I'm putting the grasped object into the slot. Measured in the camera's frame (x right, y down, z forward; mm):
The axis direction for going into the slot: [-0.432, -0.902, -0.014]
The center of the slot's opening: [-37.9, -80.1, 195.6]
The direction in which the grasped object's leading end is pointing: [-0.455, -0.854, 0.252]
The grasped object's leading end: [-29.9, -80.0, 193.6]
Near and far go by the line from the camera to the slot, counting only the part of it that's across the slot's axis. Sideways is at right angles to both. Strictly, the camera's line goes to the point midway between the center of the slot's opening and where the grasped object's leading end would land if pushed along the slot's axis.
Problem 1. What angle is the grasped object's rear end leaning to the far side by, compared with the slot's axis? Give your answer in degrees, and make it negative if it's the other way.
-15
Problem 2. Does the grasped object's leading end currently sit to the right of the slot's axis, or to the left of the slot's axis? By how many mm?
7.3 mm right
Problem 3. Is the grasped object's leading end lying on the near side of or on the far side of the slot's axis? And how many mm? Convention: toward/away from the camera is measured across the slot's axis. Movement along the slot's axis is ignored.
1.9 mm to the near side
